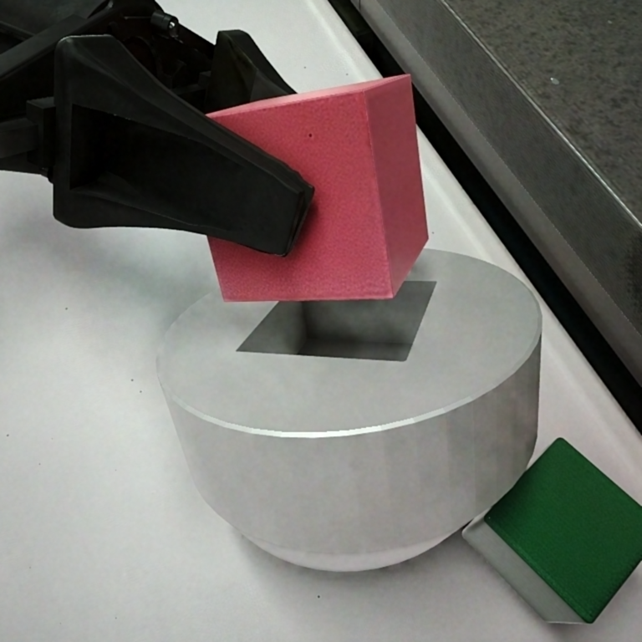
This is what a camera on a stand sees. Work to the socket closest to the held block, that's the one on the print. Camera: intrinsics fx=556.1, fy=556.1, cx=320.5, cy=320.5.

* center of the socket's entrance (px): (342, 313)
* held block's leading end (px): (332, 269)
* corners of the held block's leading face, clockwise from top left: (223, 302), (290, 247), (429, 239), (393, 299)
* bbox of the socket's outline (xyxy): [234, 279, 437, 362]
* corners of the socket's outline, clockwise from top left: (297, 279), (437, 281), (405, 362), (234, 351)
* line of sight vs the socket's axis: 63°
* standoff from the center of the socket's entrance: 0.0188 m
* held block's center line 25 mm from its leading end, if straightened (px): (323, 202)
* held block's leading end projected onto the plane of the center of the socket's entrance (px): (339, 314)
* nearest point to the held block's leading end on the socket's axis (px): (335, 268)

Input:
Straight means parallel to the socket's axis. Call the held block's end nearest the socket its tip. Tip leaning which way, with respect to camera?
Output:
Toward the camera.

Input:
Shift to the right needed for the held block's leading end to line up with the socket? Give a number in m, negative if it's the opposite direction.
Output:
+0.0011

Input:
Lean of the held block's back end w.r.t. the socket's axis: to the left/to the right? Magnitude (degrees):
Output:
1° left

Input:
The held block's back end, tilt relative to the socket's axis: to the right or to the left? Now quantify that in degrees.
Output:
1° left

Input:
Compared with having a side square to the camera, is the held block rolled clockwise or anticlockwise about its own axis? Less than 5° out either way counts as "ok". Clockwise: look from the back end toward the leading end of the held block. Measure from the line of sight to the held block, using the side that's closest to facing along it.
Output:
clockwise
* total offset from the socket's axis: 0.0011 m
